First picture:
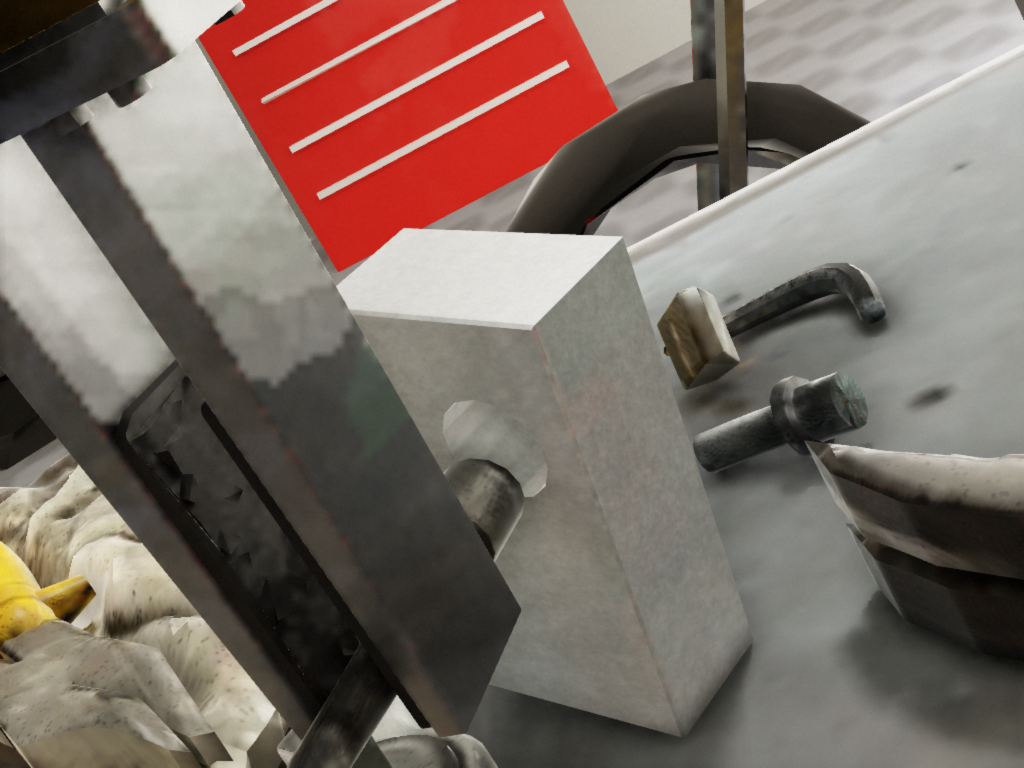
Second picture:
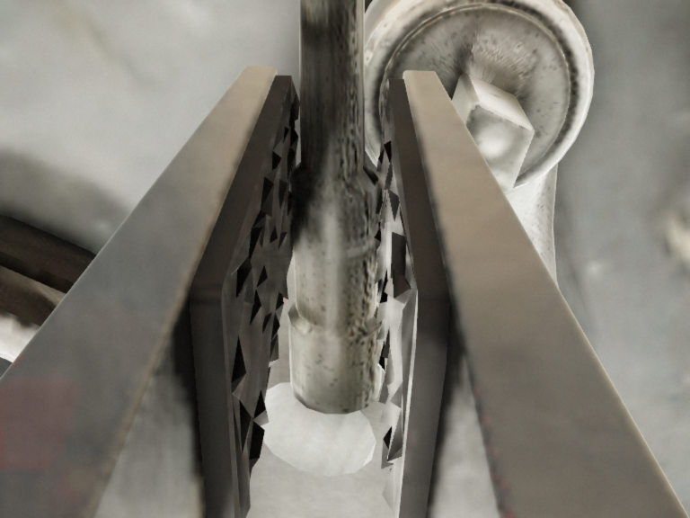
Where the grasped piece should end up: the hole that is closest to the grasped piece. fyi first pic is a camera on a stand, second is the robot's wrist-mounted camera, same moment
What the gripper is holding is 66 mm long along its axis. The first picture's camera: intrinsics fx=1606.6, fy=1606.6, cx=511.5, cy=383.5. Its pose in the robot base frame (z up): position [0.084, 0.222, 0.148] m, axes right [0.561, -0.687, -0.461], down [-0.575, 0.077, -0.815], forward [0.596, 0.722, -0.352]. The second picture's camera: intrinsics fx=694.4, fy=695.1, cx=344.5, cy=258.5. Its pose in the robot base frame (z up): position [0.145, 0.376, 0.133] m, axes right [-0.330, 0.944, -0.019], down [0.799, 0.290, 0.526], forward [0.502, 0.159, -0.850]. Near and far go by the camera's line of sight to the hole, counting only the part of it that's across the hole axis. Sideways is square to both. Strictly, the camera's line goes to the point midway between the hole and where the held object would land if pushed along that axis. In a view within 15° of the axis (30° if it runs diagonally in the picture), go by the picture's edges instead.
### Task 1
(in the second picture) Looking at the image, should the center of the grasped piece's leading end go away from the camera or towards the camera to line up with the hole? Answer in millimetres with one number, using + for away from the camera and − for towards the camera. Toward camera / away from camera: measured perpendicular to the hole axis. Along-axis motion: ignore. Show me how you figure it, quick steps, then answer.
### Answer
The second picture: leading end at [335, 384], hole at [315, 426]
The first picture: leading end at [481, 494], hole at [494, 449]
Let g be the gap along the axis, d the offset away from the second picture's camera, and s the offset to the right in the second picture
s ≈ 0.2 mm
In the second picture it looks 6.8 mm out along the axis: 0.73 g + 0.69 d = 6.8
In the first picture it looks 3.2 mm across the axis (right is positive): 0.74 d - 0.67 s = 3.2
Solving: g = 5.1 mm, d = 4.5 mm
So: -4.5

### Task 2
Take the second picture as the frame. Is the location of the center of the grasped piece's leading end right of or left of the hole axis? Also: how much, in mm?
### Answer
right, 0.2 mm

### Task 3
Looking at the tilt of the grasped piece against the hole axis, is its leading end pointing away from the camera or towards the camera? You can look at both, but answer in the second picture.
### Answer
away

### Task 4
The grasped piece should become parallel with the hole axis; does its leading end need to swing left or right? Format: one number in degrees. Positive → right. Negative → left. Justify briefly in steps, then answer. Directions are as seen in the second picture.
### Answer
Leading end at [335, 384]
50 mm back along its center line: [333, 55]
If it were straight, that would be at [476, 77]
The difference has a component of 136.7 px left
At about 8.76 px/mm, that's 136.7 / 8.76 = 15.6 mm
Its back end leans asin(15.6 / 50) = 18° that way, so its leading end points right
So: -18
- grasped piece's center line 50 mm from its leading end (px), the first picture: [347, 719]
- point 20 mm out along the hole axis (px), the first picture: [413, 534]
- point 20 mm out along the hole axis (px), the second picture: [361, 325]
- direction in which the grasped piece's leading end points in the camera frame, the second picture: [0.00, 0.84, 0.55]
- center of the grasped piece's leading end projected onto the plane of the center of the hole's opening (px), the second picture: [325, 408]
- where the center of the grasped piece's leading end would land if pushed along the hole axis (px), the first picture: [501, 472]

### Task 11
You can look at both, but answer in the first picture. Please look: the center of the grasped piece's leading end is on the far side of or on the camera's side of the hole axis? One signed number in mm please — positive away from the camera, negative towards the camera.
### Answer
3.2
